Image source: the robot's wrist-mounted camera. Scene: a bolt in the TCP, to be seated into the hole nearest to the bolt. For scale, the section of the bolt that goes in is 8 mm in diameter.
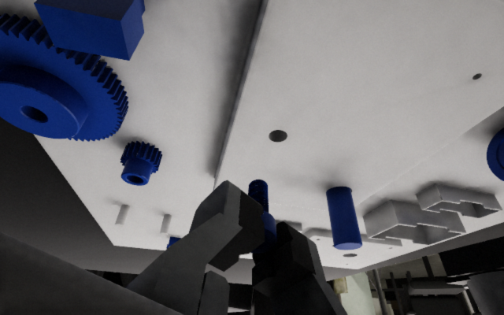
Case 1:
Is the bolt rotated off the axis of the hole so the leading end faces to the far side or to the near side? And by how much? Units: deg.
far side, 23°
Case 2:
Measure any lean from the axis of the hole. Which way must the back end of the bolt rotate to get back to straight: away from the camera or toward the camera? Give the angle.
Away from the camera, 23°
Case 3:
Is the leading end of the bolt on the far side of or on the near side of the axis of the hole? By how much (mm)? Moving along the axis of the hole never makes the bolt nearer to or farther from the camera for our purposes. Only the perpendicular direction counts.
near side, 2.0 mm
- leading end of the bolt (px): (258,186)
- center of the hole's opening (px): (277,136)
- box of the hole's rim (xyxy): [268, 130, 287, 142]
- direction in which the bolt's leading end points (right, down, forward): [0.03, -0.52, 0.85]
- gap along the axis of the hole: 29.0 mm
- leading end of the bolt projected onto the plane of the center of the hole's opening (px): (259,133)
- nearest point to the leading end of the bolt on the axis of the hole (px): (279,189)
